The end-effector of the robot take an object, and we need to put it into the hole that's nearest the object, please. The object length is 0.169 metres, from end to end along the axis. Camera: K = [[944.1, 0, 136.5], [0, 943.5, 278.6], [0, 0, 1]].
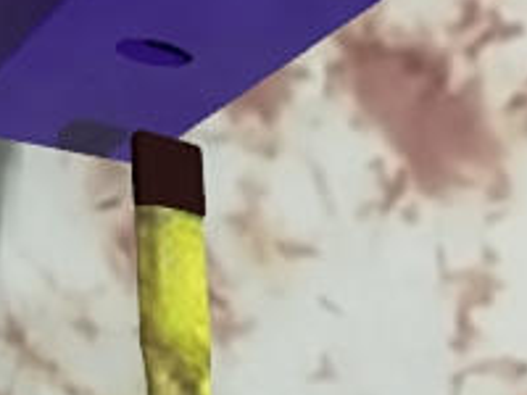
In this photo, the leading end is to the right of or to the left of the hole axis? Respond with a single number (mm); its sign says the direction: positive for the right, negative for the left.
+0.2

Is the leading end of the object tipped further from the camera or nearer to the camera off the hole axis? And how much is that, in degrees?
further, 1°

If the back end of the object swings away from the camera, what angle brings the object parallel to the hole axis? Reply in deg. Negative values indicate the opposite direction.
+1

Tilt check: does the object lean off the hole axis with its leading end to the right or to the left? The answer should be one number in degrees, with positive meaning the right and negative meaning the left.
+4

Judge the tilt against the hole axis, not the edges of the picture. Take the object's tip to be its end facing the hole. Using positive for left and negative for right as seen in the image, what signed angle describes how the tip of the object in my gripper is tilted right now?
-4°

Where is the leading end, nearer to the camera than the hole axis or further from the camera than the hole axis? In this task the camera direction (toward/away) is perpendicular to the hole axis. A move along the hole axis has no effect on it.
further

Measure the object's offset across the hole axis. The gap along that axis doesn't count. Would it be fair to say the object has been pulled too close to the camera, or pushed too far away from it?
pushed
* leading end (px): (166, 138)
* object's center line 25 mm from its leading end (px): (175, 337)
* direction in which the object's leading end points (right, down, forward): [-0.04, -0.95, 0.31]
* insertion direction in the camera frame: [-0.10, -0.95, 0.29]
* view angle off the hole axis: 60°
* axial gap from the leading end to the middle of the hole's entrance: 11.0 mm
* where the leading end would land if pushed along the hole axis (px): (156, 59)
